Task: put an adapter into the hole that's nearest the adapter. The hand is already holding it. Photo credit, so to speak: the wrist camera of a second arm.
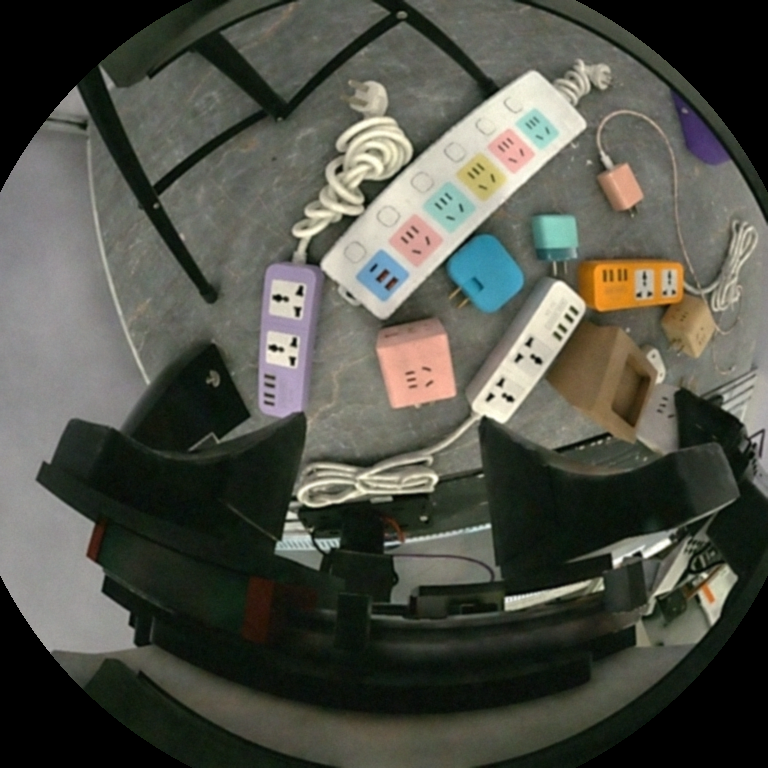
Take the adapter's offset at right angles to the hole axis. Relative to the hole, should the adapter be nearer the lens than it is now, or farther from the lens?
Nearer
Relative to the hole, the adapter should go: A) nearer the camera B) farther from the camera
A
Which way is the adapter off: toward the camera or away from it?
Away from the camera, 16 mm.
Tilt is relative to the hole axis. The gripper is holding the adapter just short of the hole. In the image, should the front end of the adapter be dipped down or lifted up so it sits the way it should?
down
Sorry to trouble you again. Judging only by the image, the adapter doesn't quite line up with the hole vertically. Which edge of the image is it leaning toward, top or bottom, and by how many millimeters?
Bottom, 20 mm
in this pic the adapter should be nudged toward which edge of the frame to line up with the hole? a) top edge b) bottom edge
a
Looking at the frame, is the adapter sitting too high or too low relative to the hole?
Too low
